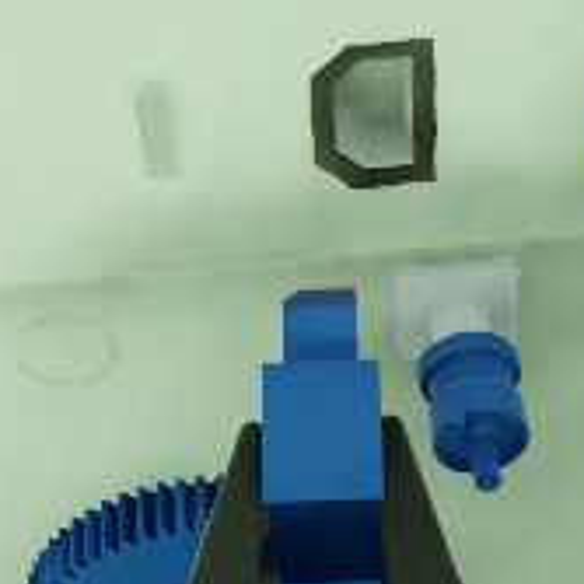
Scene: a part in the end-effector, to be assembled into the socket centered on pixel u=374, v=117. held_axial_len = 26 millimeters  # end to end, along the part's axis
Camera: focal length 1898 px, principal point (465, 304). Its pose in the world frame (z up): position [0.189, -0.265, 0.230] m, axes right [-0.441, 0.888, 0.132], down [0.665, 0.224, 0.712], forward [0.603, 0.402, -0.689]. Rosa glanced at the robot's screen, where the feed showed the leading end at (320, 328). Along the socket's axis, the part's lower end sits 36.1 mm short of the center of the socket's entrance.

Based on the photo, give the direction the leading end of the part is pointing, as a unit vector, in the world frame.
[-0.23, -0.04, -0.97]
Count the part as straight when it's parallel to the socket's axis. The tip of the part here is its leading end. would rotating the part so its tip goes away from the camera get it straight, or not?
yes
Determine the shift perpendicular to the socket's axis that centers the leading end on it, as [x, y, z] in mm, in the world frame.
[-3.9, 8.9, 0.0]
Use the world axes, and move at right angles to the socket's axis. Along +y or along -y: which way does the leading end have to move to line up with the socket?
+y
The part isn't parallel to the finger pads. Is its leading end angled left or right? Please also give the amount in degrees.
0°
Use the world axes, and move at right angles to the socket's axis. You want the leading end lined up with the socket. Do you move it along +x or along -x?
-x
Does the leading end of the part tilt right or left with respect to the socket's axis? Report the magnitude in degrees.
right, 4°
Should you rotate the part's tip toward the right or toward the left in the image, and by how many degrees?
Toward the left, 4°
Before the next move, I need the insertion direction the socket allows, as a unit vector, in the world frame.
[0.00, 0.00, -1.00]
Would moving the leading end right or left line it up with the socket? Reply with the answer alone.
right
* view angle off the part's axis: 59°
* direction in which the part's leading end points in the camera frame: [-0.06, -0.85, 0.52]
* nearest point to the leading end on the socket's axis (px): (406, 323)
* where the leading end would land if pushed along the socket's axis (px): (297, 121)
